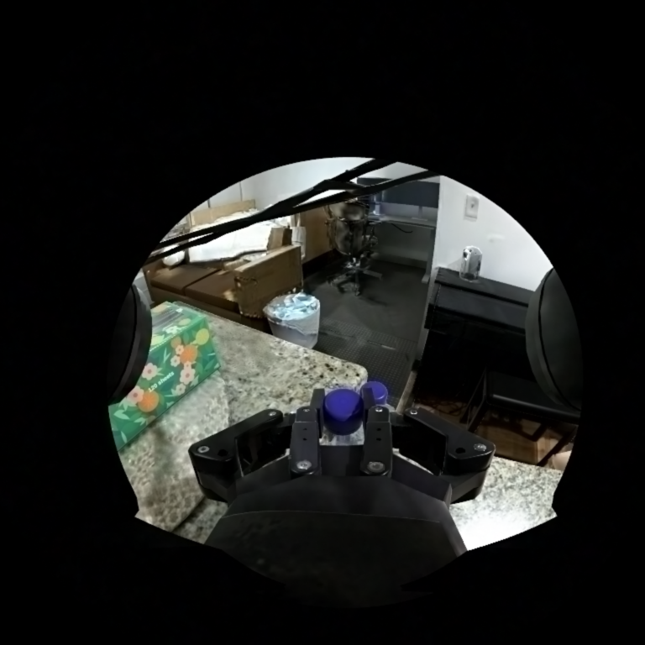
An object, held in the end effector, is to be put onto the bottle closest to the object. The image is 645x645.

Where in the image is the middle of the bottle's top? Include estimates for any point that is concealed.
(344, 444)
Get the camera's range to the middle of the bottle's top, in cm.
22.6 cm
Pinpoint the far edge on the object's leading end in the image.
(343, 404)
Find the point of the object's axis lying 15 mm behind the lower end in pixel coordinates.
(343, 406)
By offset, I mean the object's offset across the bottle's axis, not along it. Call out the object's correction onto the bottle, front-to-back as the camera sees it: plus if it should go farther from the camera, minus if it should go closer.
+2.6 mm
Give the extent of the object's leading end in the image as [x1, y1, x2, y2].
[322, 404, 362, 435]
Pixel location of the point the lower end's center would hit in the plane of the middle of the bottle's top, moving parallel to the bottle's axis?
(341, 446)
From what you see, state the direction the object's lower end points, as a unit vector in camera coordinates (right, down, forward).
[0.02, 0.86, 0.52]
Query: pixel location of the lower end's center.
(342, 419)
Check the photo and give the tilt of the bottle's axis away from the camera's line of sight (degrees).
31
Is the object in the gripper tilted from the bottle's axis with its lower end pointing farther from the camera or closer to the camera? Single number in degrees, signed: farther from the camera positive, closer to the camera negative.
0
